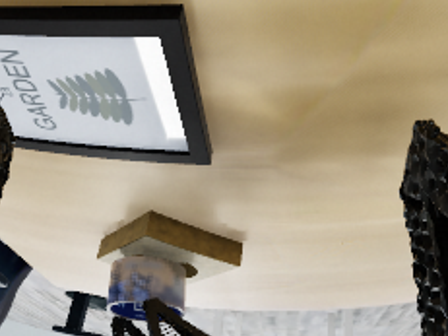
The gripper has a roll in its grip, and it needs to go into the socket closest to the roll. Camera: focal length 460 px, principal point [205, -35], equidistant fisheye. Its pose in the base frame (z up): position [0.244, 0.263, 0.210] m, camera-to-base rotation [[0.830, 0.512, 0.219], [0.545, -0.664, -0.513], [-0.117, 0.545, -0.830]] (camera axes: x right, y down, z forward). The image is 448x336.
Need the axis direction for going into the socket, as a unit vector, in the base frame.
[0.00, 0.00, -1.00]
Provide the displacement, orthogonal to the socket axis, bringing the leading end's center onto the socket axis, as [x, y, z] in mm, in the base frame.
[22.5, -13.4, 0.0]
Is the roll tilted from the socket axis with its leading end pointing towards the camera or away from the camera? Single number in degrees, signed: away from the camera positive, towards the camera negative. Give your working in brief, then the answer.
If it were straight, the roll would be seen about 72° from end-on
It's seen about 68° from end-on
Its tail end leans 72 - 68 = 4° towards the camera, so its leading end points away from the camera
So: 4
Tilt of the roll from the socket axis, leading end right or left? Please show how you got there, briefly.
Leading end at [148, 270]
30 mm back along its center line: [146, 293]
If it were straight, that would be at [143, 294]
The difference has a component of 3.3 px right
At about 0.93 px/mm, that's 3.3 / 0.93 = 3.5 mm
Its tail end leans asin(3.5 / 30) = 7° that way, so its leading end points left
So: left
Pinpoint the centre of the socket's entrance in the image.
[162, 267]
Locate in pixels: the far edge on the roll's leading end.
[146, 282]
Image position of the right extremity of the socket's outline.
[197, 273]
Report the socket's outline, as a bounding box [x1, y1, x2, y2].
[127, 254, 198, 278]
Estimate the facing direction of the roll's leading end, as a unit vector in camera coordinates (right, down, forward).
[-0.01, -0.50, 0.87]
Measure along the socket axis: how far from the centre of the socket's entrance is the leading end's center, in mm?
Unclear from this far: about 3 to 62 mm. A closer look would settle it.
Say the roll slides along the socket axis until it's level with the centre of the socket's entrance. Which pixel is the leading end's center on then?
[150, 259]
